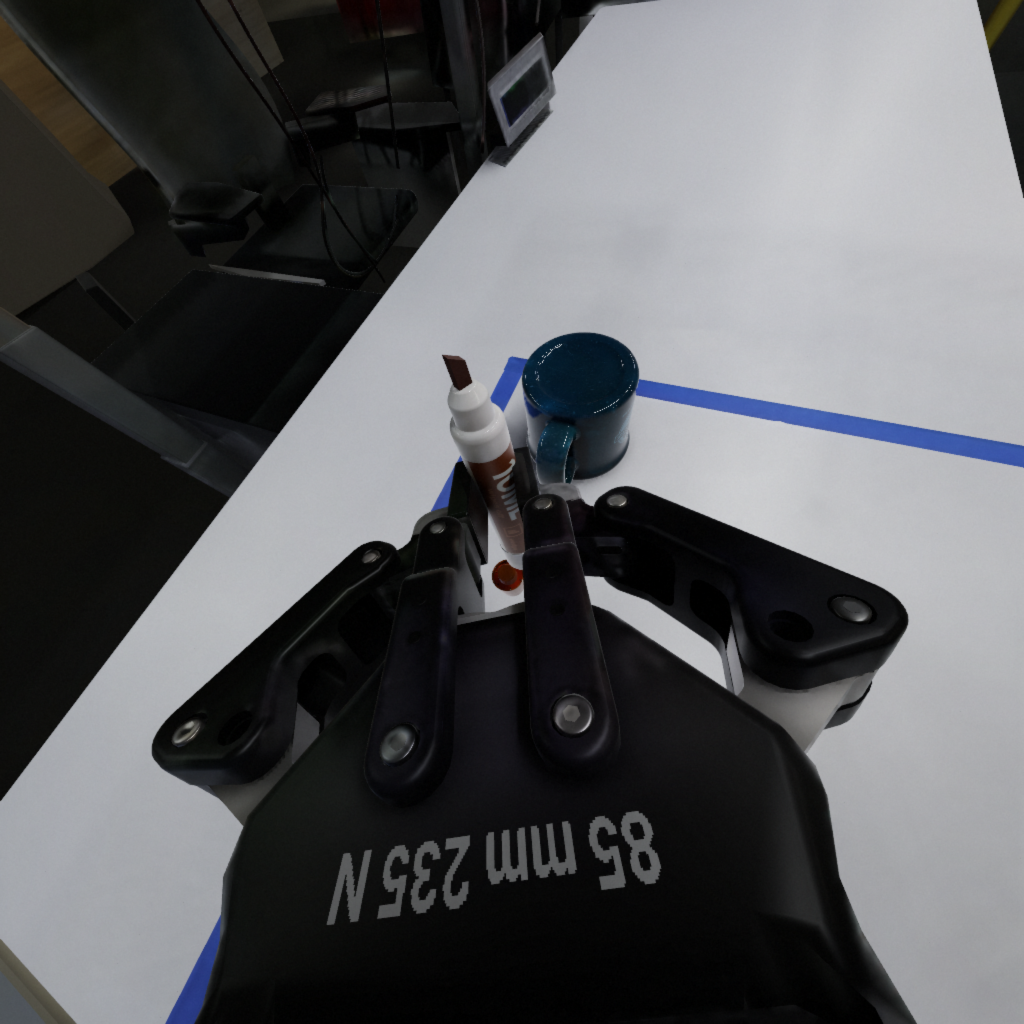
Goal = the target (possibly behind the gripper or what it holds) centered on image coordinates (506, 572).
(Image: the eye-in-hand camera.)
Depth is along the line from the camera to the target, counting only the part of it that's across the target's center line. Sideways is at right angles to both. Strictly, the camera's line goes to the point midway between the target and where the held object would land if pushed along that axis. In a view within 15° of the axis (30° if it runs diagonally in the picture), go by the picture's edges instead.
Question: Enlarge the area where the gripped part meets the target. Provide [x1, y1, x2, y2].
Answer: [480, 510, 580, 610]
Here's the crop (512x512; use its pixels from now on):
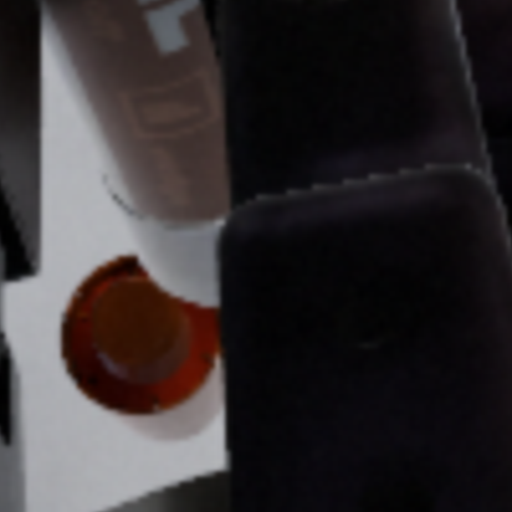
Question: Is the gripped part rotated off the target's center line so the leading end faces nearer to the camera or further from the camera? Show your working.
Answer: If it were straight, the gripped part would be seen about 21° from end-on
It's seen about 28° from end-on
Its top leans 28 - 21 = 7° further from the camera, so its leading end points nearer to the camera
Answer: nearer
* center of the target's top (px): (134, 317)
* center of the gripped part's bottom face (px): (223, 223)
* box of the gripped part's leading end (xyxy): [134, 143, 313, 307]
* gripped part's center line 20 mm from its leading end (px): (187, 123)
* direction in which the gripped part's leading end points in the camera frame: [0.19, 0.54, 0.82]
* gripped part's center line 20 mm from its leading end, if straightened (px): (197, 148)
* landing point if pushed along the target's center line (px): (248, 296)
